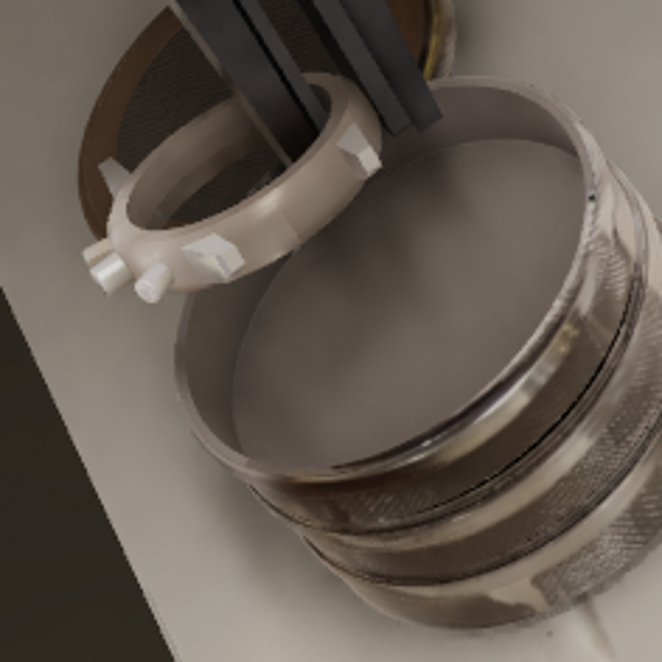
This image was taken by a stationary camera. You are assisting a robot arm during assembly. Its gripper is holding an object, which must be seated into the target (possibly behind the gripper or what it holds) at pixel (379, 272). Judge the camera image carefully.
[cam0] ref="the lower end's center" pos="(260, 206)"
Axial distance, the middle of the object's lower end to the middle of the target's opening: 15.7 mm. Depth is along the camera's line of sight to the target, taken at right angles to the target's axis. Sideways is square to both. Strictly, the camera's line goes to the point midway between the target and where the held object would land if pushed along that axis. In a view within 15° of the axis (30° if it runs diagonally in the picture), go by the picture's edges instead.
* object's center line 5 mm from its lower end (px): (242, 178)
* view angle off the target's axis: 50.0°
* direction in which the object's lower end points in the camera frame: [0.50, 0.75, 0.43]
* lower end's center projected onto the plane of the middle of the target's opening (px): (319, 272)
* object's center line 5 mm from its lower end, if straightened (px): (240, 185)
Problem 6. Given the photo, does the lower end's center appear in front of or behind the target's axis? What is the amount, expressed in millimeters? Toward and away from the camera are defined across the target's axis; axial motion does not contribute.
behind, 8.7 mm
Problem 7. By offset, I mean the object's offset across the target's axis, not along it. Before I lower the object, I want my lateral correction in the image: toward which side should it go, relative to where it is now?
The right.
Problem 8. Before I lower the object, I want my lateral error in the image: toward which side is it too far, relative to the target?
The left.
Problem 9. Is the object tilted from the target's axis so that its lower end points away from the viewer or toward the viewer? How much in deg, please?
toward, 14.8°
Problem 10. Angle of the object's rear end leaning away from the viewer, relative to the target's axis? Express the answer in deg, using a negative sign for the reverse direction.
+14.8
